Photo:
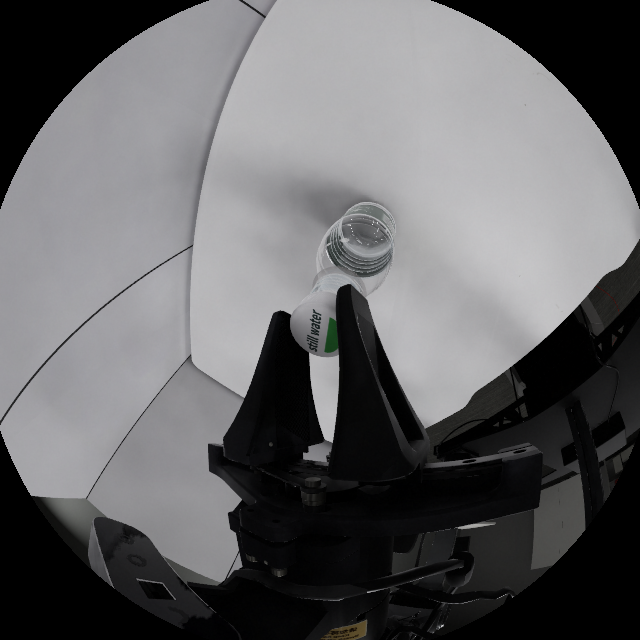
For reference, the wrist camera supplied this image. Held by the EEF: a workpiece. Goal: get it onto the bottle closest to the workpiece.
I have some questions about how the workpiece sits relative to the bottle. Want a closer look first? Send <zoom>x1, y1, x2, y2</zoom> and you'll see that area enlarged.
<zoom>260, 270, 360, 370</zoom>
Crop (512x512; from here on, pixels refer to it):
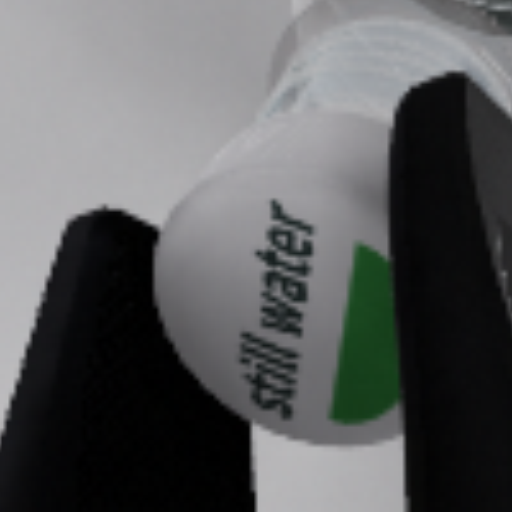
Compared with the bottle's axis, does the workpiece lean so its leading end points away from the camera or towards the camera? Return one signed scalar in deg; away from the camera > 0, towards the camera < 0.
+4
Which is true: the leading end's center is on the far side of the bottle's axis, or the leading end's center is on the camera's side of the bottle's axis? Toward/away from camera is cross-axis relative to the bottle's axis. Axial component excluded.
far side
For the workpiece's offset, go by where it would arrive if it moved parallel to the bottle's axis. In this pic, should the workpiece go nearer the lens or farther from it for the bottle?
Nearer
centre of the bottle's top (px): [362, 199]
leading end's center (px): [343, 253]
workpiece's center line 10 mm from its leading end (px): [307, 308]
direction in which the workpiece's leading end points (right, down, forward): [0.35, -0.50, 0.79]
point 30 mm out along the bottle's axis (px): [268, 399]
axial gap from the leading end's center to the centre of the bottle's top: 6 mm
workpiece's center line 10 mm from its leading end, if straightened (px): [313, 317]
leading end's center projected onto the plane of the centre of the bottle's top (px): [360, 217]
